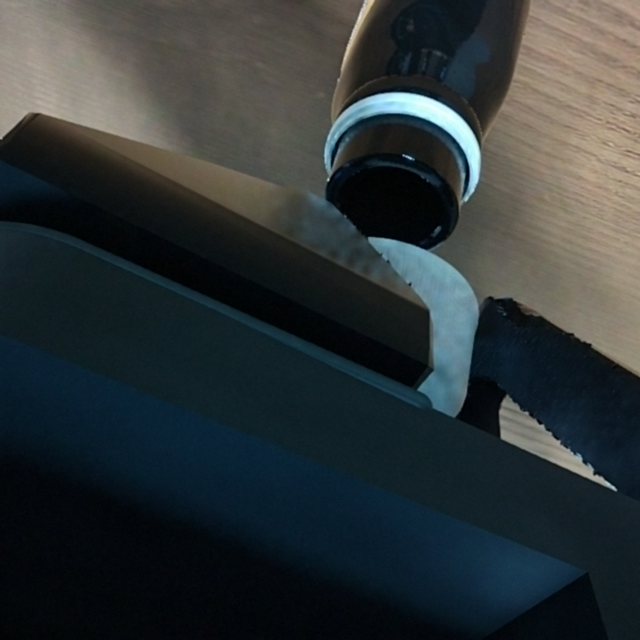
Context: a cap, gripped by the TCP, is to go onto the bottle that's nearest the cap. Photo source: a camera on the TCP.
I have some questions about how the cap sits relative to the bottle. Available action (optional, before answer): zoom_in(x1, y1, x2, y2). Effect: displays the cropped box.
zoom_in(240, 40, 550, 350)
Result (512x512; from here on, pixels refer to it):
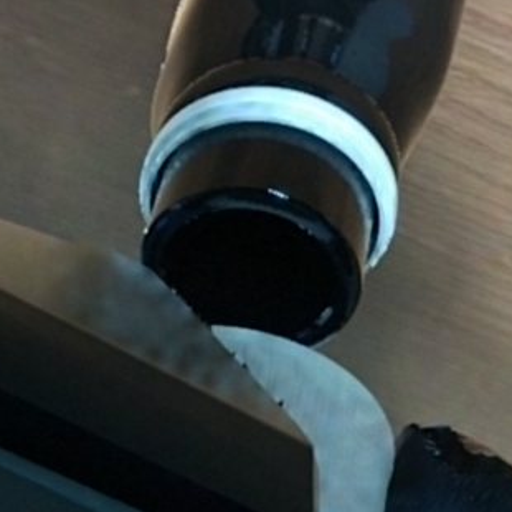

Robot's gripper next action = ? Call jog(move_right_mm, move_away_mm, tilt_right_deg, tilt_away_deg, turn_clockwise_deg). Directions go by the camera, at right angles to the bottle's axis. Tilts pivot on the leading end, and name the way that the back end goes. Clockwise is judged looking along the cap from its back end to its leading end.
jog(-2.1, 1.9, 1, 0, 0)

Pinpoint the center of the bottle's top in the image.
(247, 281)

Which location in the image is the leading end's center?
(233, 438)

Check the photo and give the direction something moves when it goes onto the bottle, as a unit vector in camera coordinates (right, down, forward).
[0.22, -0.77, 0.59]

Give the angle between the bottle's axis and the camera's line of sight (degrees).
43°

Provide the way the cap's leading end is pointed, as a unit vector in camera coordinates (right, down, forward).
[0.23, -0.77, 0.60]

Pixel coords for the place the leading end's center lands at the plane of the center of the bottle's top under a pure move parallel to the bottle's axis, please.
(270, 272)
